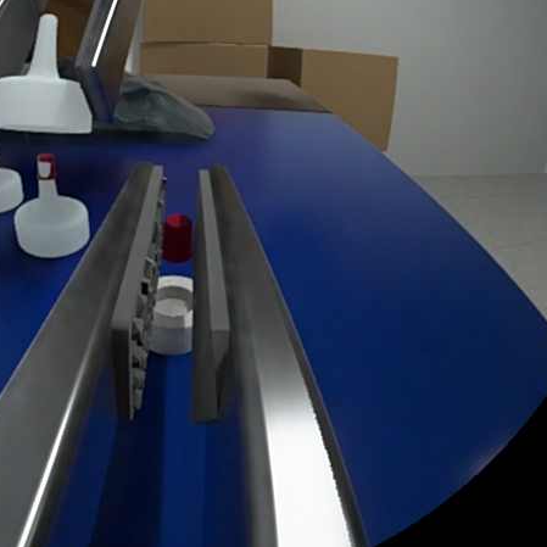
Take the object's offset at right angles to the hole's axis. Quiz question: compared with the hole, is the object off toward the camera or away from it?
Toward it
